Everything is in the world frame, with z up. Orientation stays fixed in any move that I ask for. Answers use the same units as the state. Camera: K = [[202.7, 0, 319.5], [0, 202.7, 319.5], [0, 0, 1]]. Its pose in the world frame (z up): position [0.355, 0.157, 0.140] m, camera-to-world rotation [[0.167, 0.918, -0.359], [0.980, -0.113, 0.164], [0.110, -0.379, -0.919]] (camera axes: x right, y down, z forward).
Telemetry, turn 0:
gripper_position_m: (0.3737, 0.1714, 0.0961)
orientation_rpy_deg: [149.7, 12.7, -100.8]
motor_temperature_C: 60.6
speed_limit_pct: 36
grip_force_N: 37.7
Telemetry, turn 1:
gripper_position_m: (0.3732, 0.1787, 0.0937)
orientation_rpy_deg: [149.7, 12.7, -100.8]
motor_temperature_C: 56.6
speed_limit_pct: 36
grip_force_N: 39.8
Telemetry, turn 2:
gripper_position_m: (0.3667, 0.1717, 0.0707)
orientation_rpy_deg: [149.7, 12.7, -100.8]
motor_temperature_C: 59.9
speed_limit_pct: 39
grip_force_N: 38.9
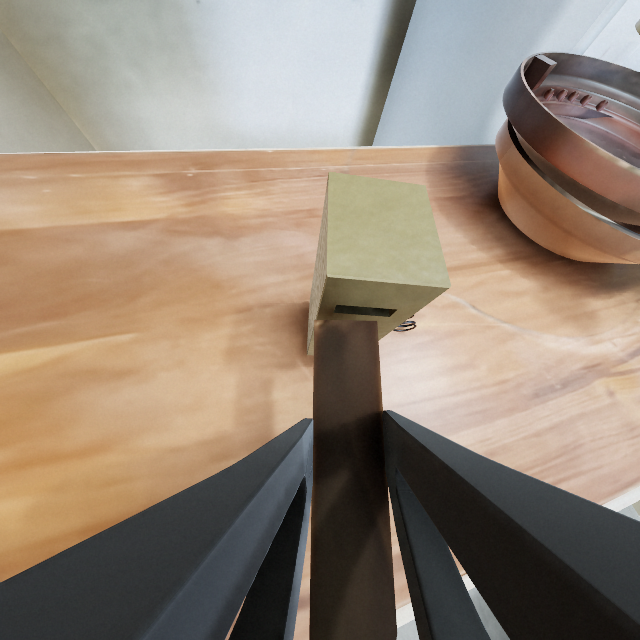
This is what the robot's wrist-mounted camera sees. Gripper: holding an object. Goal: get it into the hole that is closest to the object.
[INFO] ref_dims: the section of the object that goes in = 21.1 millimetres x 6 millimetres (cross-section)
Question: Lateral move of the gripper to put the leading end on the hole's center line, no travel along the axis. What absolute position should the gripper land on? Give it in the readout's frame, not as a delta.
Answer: (0.3681, 0.1789, 0.0702)
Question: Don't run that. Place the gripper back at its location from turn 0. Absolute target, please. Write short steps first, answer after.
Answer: Now at (0.3667, 0.1717, 0.0707)
Move by (0.0070, -0.0003, 0.0254)
x: 0.3667 + 0.0070 = 0.3737
y: 0.1717 - 0.0003 = 0.1714
z: 0.0707 + 0.0254 = 0.0961
Answer: (0.3737, 0.1714, 0.0961)
